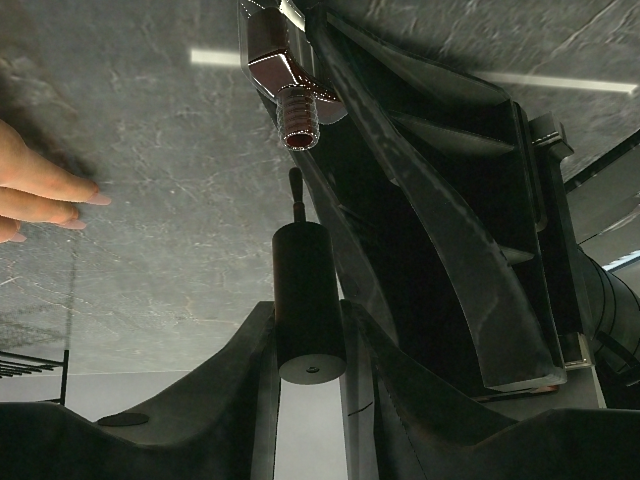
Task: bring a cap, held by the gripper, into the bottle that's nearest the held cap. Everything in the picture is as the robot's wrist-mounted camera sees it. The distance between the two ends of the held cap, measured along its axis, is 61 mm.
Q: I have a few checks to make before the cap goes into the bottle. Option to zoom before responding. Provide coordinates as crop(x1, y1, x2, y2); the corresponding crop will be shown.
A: crop(200, 100, 370, 270)
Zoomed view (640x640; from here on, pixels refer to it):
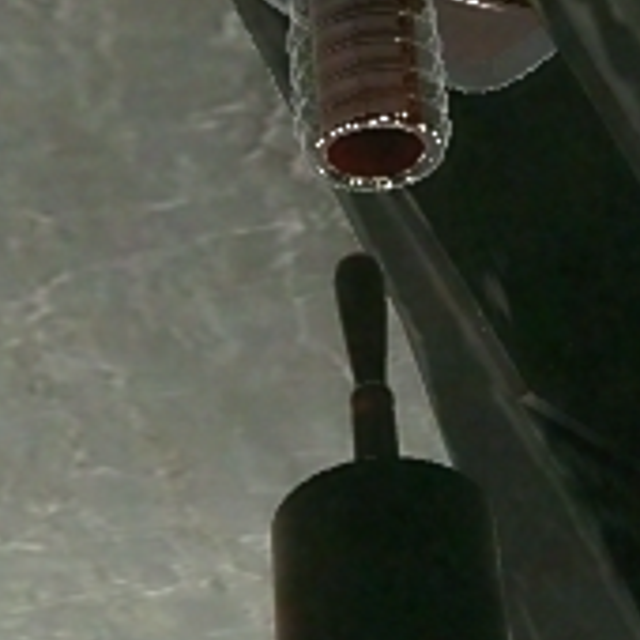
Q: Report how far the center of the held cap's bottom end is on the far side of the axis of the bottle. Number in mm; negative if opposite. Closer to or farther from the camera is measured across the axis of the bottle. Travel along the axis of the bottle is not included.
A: 0.2
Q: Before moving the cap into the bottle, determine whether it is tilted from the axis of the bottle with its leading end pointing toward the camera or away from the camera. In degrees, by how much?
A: away, 18°
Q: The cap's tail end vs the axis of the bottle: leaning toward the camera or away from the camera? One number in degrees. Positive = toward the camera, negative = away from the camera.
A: 18
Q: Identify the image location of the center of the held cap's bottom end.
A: [358, 266]
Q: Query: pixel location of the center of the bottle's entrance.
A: [375, 153]
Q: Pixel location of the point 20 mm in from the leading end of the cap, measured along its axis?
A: [375, 471]
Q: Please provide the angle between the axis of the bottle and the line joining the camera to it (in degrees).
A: 59°
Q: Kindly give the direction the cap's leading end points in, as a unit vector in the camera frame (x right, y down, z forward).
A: [-0.09, -0.78, 0.62]
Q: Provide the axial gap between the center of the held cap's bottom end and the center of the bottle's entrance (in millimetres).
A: 9.3 mm
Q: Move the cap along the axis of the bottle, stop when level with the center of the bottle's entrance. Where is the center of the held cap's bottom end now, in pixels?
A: [351, 156]
